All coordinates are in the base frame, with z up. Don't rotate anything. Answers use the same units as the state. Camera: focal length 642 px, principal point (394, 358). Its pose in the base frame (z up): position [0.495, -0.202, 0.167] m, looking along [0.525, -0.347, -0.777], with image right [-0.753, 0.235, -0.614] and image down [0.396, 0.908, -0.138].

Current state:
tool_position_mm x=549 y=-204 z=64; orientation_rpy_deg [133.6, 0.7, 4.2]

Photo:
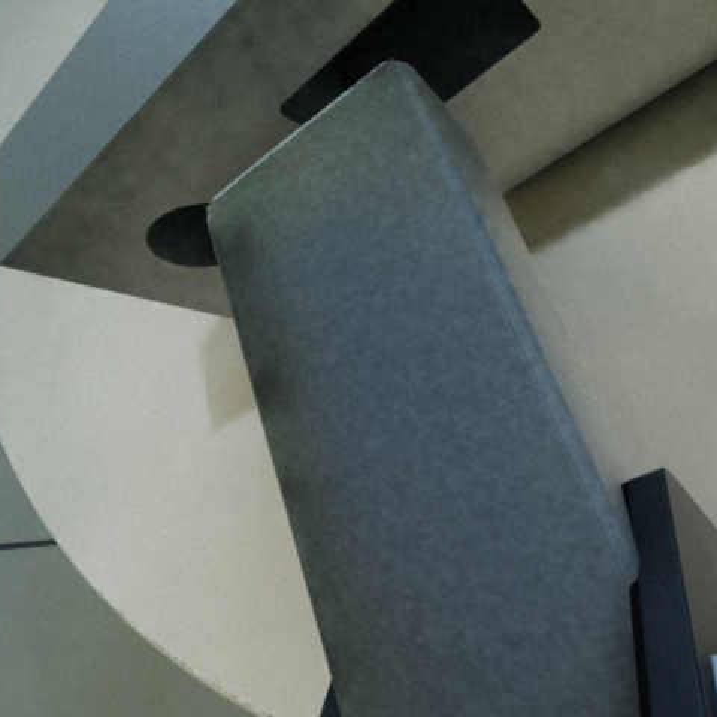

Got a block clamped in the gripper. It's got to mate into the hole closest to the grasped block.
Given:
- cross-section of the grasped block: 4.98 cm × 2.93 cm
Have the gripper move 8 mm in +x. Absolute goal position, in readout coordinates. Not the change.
x=557 y=-204 z=64

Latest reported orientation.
[133.6, 0.7, 4.2]
